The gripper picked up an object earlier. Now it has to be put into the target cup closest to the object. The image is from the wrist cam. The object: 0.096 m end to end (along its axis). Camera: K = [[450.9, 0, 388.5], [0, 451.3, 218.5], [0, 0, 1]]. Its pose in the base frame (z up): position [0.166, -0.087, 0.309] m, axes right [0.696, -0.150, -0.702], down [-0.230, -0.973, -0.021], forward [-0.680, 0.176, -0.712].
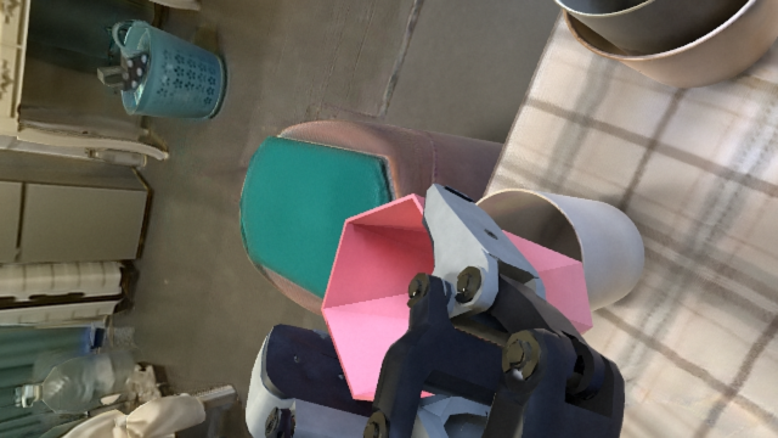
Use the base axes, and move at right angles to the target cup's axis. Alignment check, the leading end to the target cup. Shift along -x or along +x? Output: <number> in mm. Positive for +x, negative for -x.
-12.2
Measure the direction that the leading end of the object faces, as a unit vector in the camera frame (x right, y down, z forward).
[0.75, 0.12, 0.65]
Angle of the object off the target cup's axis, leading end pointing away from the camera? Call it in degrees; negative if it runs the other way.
-3
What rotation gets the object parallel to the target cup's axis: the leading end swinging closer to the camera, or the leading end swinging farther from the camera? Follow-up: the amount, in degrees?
3° farther
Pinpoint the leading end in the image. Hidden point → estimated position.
[537, 299]
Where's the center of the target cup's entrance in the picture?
[511, 260]
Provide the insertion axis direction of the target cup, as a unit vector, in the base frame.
[0.00, 0.00, -1.00]
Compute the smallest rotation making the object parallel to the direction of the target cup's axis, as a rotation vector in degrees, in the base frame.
[6, 3, 0]
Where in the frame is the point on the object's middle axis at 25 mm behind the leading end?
[507, 299]
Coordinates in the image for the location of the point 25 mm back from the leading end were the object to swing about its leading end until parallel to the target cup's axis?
[510, 305]
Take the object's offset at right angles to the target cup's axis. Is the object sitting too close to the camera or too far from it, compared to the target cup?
Too close
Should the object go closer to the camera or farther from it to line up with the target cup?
Farther
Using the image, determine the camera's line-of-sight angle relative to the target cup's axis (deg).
30
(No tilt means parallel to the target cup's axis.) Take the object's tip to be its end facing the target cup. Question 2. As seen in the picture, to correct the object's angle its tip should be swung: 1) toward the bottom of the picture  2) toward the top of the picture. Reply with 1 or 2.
2
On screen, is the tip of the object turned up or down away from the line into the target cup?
down
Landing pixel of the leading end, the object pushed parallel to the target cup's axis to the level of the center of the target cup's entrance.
[542, 298]
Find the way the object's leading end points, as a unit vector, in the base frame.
[0.05, -0.11, -0.99]
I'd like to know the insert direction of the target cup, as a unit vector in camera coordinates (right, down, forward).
[0.70, 0.02, 0.71]
